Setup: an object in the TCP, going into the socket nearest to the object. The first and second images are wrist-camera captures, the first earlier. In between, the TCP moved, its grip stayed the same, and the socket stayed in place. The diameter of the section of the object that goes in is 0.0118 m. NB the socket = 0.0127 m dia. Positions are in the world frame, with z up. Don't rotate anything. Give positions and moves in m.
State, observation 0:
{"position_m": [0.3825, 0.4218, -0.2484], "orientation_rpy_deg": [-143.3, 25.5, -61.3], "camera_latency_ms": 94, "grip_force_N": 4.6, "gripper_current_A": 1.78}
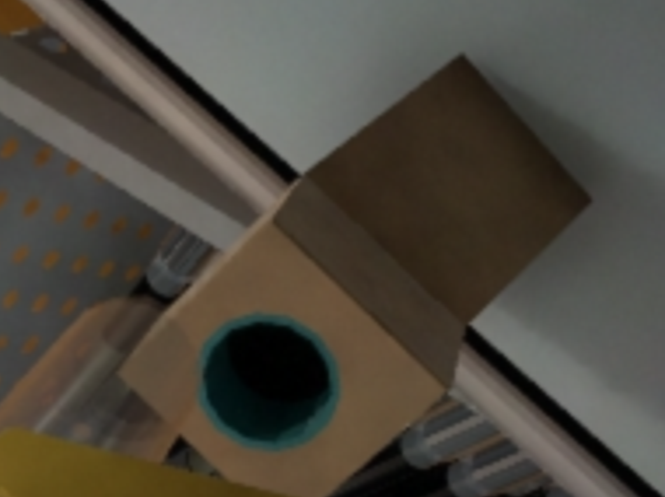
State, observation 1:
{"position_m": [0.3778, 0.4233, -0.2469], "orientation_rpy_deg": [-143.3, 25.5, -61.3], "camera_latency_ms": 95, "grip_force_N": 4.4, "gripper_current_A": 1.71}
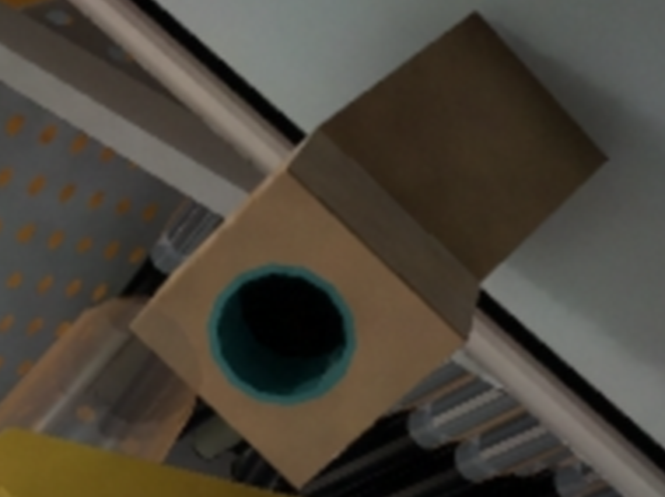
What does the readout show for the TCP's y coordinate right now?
0.4233
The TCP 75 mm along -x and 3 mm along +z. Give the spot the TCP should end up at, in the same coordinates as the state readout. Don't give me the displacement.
[0.3028, 0.4233, -0.2439]
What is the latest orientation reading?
[-143.3, 25.5, -61.3]
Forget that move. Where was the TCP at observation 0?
[0.3825, 0.4218, -0.2484]
